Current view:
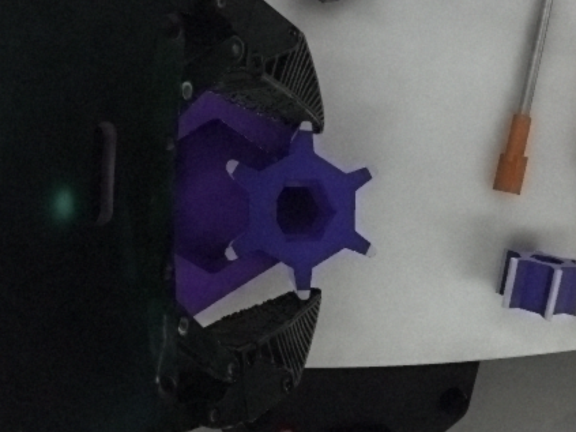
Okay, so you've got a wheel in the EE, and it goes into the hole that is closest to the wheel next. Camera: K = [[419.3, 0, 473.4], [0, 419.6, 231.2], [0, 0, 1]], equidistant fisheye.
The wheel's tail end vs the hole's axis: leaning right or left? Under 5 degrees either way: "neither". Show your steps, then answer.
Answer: Leading end at (293, 210)
30 mm back along its center line: (300, 210)
If it were straight, that would be at (305, 223)
The difference has a component of 3.2 px left
At about 2.34 px/mm, that's 3.2 / 2.34 = 1.4 mm
Its tail end leans asin(1.4 / 30) = 3° that way, so its leading end points right
So: neither
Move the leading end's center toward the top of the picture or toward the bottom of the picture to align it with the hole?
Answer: Up
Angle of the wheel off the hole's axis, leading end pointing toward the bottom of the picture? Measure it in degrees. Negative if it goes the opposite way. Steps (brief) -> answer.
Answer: Leading end at (293, 210)
30 mm back along its center line: (300, 210)
If it were straight, that would be at (305, 223)
The difference has a component of 13.0 px toward the top of the picture
At about 2.38 px/mm, that's 13.0 / 2.38 = 5.5 mm
Its tail end leans asin(5.5 / 30) = 11° that way, so its leading end points toward the bottom of the picture
So: 11
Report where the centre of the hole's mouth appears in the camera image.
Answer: (212, 197)
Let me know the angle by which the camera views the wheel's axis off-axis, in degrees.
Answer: 6 degrees
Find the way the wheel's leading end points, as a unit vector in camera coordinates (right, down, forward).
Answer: [-0.51, -0.05, 0.86]
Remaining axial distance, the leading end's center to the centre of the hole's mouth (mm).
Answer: Can't tell exactly when looking along the axis: probably 0 to 22 mm. A side view would help.
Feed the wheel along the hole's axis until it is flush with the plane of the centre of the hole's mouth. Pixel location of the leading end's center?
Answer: (290, 206)
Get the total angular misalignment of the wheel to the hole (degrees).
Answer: 11 degrees
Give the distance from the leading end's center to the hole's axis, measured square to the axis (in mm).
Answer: 40.3 mm
